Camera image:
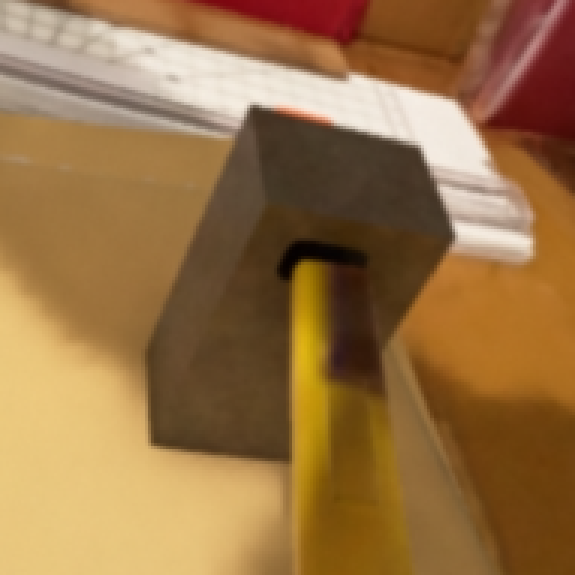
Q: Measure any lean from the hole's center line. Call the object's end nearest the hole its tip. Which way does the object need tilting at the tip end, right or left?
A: Left
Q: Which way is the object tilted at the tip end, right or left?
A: Right
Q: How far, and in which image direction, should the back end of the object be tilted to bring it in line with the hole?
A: 5° to the right
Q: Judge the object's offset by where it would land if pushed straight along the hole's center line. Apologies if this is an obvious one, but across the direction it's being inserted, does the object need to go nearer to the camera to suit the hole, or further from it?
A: nearer
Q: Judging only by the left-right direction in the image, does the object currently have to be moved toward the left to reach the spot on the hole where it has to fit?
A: Yes
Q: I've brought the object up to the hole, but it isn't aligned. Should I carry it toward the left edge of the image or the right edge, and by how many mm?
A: The left edge, 0.9 mm
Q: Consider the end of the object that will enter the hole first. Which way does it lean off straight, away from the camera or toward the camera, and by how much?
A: Away from the camera, 14°
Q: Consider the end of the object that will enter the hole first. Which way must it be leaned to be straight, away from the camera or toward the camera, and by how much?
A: Toward the camera, 14°
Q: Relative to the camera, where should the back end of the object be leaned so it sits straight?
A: Away from the camera
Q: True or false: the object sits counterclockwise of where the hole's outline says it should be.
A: True.
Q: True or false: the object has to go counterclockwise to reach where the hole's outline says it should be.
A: False.
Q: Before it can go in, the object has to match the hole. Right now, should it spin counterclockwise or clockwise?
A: clockwise
